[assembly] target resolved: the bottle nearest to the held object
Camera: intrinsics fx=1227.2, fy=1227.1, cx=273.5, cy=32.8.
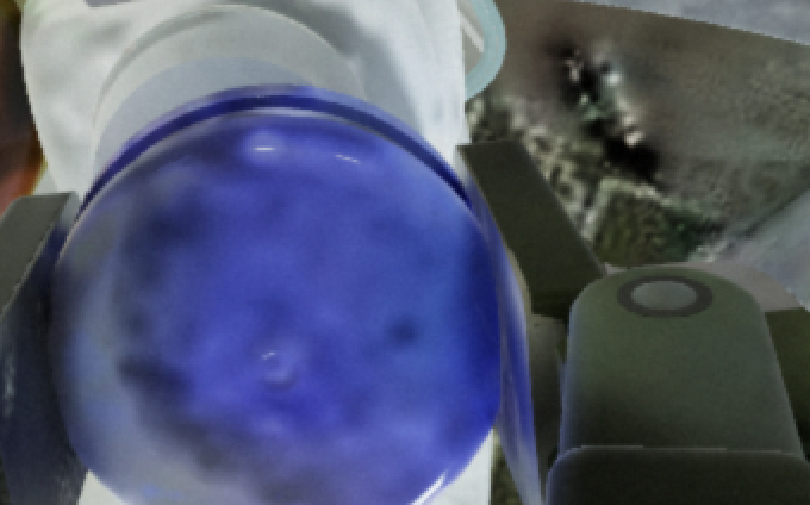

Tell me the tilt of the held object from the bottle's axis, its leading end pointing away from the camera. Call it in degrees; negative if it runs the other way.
-1
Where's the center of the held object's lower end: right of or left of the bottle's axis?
Right
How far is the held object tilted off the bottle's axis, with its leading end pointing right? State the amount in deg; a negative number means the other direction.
0
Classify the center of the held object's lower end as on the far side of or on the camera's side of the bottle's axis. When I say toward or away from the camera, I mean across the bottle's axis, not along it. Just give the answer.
Far side
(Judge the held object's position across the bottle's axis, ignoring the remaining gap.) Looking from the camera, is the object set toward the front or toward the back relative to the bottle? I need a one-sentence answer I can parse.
It is set toward the back.
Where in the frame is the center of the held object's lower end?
[276, 286]
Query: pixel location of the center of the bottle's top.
[228, 189]
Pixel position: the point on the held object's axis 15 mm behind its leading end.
[277, 367]
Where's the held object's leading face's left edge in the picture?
[64, 278]
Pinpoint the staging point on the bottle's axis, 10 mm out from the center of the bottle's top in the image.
[225, 224]
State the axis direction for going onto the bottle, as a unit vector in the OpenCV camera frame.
[0.00, -0.23, 0.97]
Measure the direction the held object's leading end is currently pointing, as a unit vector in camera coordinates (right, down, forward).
[0.00, -0.25, 0.97]
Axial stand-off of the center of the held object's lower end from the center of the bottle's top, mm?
21 mm
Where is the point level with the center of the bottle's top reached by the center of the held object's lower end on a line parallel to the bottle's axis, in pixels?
[275, 205]
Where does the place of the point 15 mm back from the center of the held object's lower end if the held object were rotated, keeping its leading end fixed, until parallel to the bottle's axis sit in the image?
[277, 364]
